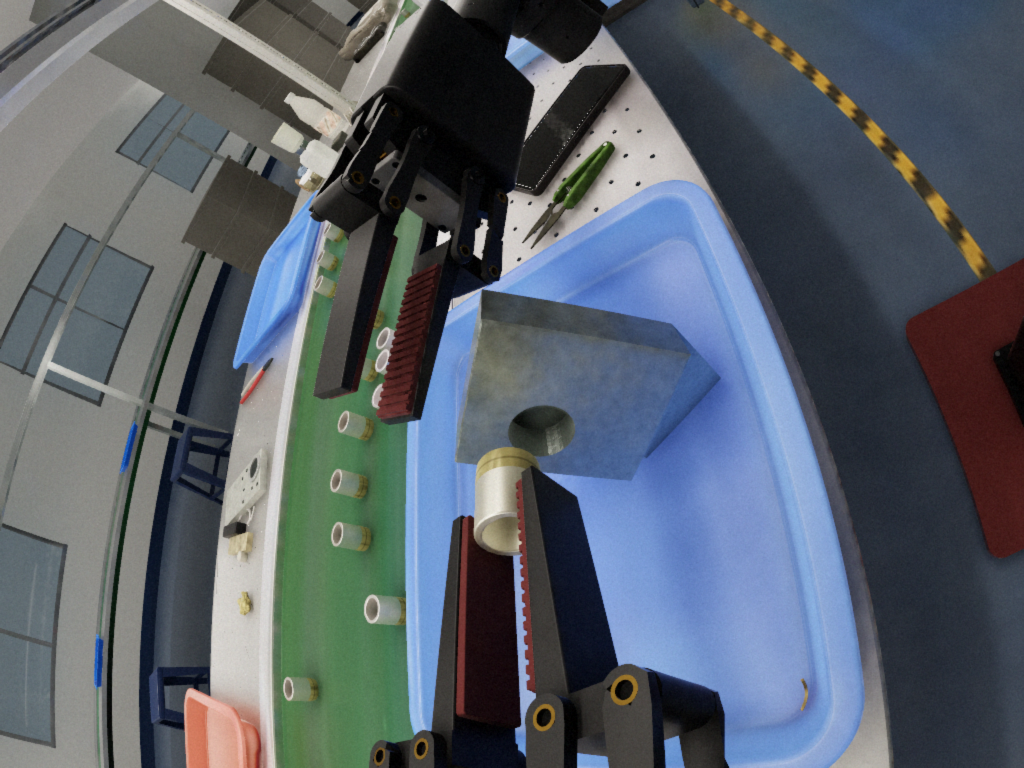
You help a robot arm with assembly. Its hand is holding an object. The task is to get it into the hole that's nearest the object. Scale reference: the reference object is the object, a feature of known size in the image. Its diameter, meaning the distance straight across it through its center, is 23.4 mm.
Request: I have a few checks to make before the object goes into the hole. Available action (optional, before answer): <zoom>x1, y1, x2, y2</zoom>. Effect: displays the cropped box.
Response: <zoom>380, 320, 660, 600</zoom>
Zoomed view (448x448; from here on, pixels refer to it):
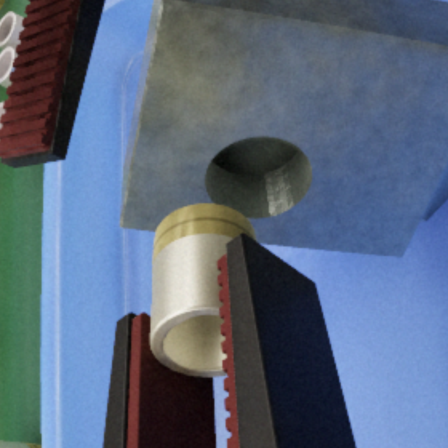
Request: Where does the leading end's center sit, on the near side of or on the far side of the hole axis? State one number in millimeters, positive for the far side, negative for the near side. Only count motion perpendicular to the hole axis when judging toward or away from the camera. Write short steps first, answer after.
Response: Leading end at (205, 241), hole at (258, 179)
Gap along the axis ≈ 27.6 mm
Pushed straight in, it lands at (201, 163)
Its miss has a component of 21.0 px to the near side
Scale that way ≈ 2.98 px/mm
Offset = 21.0 / 2.98 = 7.0 mm
=> -7.0
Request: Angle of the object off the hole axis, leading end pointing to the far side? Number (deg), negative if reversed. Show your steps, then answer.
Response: If it were straight, the object would be seen about 45° from end-on
It's seen about 44° from end-on
Its tail end leans 45 - 44 = 1° to the near side, so its leading end points to the far side
=> 1
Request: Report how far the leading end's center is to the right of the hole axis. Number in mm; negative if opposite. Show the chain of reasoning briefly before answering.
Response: Leading end at (205, 241), hole at (258, 179)
Gap along the axis ≈ 27.6 mm
Pushed straight in, it lands at (201, 163)
Its miss has a component of 56.0 px left
Scale that way ≈ 3.92 px/mm
Offset = 56.0 / 3.92 = 14.3 mm
=> -14.3
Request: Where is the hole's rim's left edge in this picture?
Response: (205, 184)
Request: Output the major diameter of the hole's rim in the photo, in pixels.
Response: 108
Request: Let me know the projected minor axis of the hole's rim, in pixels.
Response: 81
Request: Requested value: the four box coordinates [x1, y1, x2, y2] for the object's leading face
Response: [153, 202, 256, 276]
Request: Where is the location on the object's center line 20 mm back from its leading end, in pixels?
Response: (207, 307)
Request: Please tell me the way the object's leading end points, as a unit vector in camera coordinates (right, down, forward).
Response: [-0.03, -0.56, 0.83]
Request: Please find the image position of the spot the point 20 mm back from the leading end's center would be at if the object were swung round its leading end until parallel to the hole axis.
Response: (208, 308)
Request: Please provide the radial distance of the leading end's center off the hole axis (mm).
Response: 16.0
